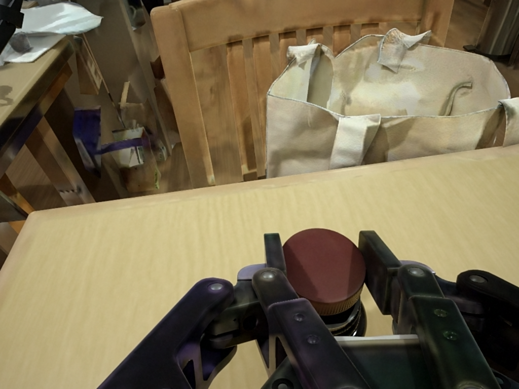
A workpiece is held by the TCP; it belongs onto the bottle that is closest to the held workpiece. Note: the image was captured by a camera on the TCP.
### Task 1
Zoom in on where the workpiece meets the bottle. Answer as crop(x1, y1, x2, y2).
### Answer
crop(250, 230, 400, 380)
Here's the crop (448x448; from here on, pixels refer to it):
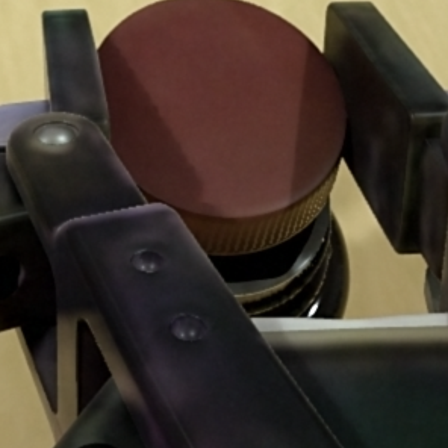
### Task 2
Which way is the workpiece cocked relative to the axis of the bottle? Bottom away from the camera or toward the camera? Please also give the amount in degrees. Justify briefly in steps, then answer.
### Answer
Bottom at [206, 131]
10 mm back along its center line: [214, 98]
If it were straight, that would be at [209, 96]
The difference has a component of 1.3 px toward the camera
At about 5.41 px/mm, that's 1.3 / 5.41 = 0.2 mm
Its tail end leans asin(0.2 / 10) = 1° that way, so its bottom points away from the camera
Answer: Away, 1°
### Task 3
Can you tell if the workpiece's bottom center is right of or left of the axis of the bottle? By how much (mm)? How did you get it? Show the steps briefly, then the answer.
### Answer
Bottom at [206, 131], bottle at [219, 189]
Gap along the axis ≈ 6.8 mm
Pushed straight on, it lands at [205, 153]
Its miss has a component of 16.9 px left
Scale that way ≈ 6.21 px/mm
Offset = 16.9 / 6.21 = 2.7 mm
Answer: Left, 2.7 mm
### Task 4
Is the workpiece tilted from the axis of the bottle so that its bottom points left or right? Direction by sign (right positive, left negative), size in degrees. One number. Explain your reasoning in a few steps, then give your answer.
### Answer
Bottom at [206, 131]
10 mm back along its center line: [214, 98]
If it were straight, that would be at [209, 96]
The difference has a component of 5.4 px right
At about 6.57 px/mm, that's 5.4 / 6.57 = 0.8 mm
Its tail end leans asin(0.8 / 10) = 5° that way, so its bottom points left
Answer: -5
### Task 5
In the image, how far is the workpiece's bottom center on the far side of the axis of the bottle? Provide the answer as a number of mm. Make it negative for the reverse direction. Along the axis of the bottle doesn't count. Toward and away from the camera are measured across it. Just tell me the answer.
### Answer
6.1
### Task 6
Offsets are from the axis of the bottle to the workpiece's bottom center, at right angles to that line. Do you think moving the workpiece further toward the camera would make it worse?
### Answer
No
